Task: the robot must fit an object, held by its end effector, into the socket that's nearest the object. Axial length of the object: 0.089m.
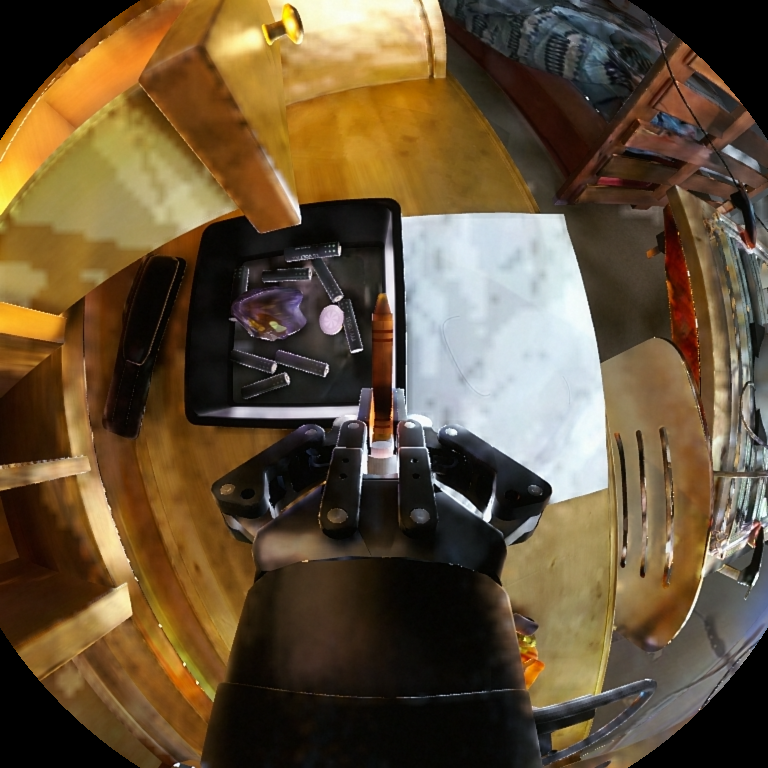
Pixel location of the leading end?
(382, 438)

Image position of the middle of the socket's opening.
(381, 444)

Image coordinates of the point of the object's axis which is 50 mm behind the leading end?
(382, 362)

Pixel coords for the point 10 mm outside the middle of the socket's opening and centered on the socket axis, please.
(381, 432)

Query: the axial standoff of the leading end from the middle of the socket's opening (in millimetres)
2.5 mm

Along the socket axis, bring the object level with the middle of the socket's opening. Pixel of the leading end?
(382, 441)

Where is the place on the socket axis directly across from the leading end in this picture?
(381, 441)

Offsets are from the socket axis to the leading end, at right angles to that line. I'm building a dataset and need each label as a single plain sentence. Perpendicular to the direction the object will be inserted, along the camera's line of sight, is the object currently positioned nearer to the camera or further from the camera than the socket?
It is positioned further from the camera.

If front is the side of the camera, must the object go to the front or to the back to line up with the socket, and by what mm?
To the front, 3.2 mm.

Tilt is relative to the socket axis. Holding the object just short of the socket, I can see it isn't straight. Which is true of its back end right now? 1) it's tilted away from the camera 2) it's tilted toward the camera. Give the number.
1

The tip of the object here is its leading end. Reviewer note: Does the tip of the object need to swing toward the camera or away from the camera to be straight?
The tip needs to swing 5.7° away from the camera.
